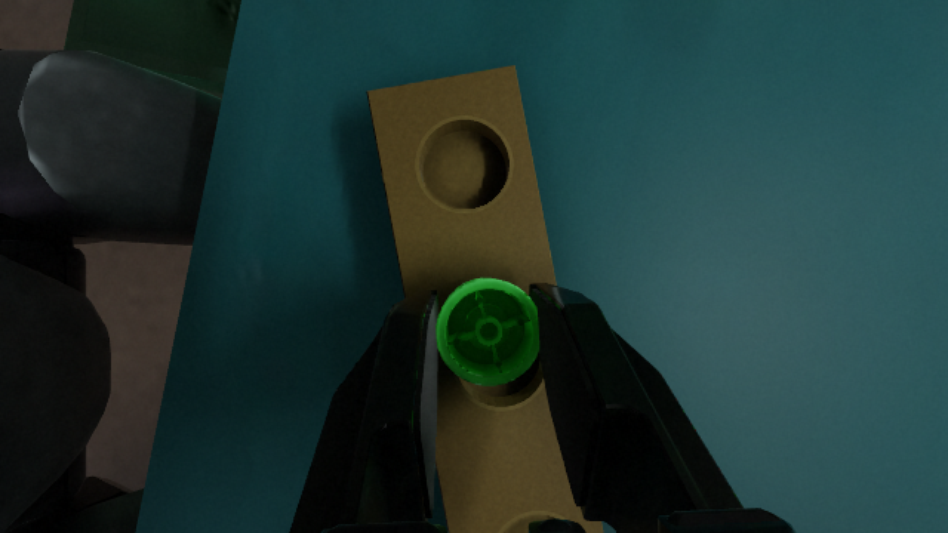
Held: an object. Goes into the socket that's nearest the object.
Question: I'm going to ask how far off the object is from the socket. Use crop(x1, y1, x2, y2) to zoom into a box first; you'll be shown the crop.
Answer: crop(340, 140, 660, 460)
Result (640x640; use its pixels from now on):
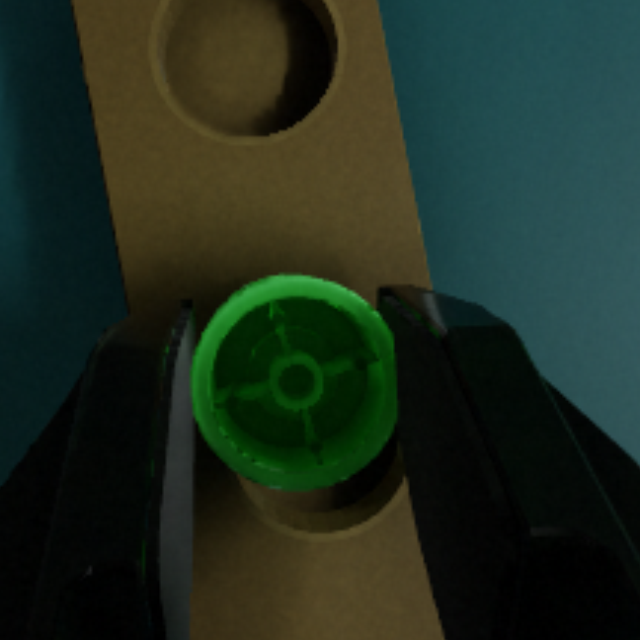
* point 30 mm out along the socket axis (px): (345, 501)
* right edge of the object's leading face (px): (382, 366)
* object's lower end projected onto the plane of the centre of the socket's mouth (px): (288, 362)
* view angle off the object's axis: 8°
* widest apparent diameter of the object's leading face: 185 px
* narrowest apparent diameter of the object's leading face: 183 px
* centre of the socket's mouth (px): (321, 441)
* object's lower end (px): (290, 366)
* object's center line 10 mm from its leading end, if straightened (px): (293, 376)
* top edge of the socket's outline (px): (321, 350)
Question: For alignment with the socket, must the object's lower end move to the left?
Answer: no
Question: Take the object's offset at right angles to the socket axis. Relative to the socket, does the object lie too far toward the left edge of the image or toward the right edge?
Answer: It lies too far toward the left edge.
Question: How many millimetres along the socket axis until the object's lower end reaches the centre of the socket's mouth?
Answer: Unclear when looking along the axis: about 0 to 9 mm. A side view would help.
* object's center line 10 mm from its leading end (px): (294, 376)
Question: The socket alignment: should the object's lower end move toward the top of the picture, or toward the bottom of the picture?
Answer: down
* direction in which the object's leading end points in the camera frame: [-0.03, 0.01, 1.00]
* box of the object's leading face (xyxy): [198, 274, 381, 459]
